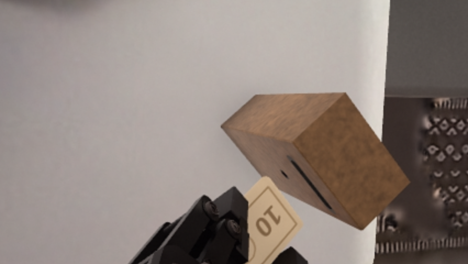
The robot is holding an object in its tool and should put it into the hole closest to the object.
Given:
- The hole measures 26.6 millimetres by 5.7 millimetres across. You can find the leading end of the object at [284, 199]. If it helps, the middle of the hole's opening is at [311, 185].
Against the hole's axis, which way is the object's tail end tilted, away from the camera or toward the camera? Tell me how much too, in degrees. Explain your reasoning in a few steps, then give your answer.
If it were straight, the object would be seen about 81° from end-on
It's seen about 65° from end-on
Its tail end leans 81 - 65 = 16° toward the camera, so its leading end points away from the camera
Answer: Toward, 16°

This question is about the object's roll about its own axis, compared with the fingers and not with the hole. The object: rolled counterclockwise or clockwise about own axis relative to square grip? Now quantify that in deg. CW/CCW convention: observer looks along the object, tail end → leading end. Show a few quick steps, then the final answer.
Across its leading end, its midline runs from [265, 174] to [303, 223]
Square in the fingers, that would run from [266, 174] to [302, 223]
So it's rolled about 2° counterclockwise
Answer: Counterclockwise, 2°

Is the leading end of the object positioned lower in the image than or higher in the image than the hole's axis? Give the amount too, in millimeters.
Higher, 3.2 mm

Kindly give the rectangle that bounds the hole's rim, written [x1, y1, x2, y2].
[291, 160, 331, 209]

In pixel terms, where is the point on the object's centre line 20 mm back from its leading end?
[252, 235]

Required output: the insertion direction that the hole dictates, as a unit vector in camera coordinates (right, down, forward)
[0.73, -0.65, 0.20]

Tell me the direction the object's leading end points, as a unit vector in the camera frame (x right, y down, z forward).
[0.64, -0.60, 0.47]

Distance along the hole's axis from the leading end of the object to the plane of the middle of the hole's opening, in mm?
11.9 mm

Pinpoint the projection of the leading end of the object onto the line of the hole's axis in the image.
[290, 205]

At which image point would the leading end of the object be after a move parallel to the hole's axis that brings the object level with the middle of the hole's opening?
[306, 179]

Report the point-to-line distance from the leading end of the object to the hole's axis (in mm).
3.2 mm
